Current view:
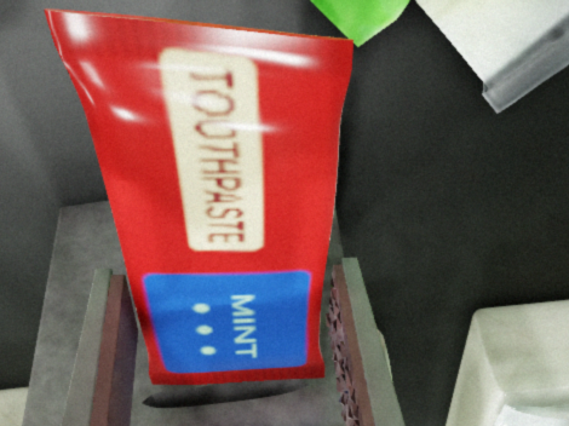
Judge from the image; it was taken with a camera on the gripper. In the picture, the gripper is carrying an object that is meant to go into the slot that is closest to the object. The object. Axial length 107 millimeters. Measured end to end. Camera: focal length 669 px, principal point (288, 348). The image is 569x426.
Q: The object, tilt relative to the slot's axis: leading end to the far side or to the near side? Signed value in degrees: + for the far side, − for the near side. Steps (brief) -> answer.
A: Leading end at (238, 381)
50 mm back along its center line: (226, 264)
If it were straight, that would be at (197, 259)
The difference has a component of 12.2 px to the near side
At about 3.35 px/mm, that's 12.2 / 3.35 = 3.6 mm
Its tail end leans asin(3.6 / 50) = 4° that way, so its leading end points to the far side
Answer: 4
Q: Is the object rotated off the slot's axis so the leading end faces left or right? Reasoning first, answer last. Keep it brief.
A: Leading end at (238, 381)
50 mm back along its center line: (226, 264)
If it were straight, that would be at (197, 259)
The difference has a component of 25.0 px right
At about 4.62 px/mm, that's 25.0 / 4.62 = 5.4 mm
Its tail end leans asin(5.4 / 50) = 6° that way, so its leading end points left
Answer: left
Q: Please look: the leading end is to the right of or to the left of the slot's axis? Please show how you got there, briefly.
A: Leading end at (238, 381), slot at (224, 393)
Gap along the axis ≈ 5.7 mm
Pushed straight in, it lands at (242, 391)
Its miss has a component of 17.6 px right
Scale that way ≈ 3.52 px/mm
Offset = 17.6 / 3.52 = 5.0 mm
Answer: right
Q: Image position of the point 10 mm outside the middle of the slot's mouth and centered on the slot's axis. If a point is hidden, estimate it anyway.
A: (217, 374)
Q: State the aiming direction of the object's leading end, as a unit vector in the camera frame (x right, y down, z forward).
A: [-0.01, 0.55, 0.84]
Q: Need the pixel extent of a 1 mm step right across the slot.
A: 3.5
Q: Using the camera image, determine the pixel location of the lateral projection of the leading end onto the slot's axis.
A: (220, 382)
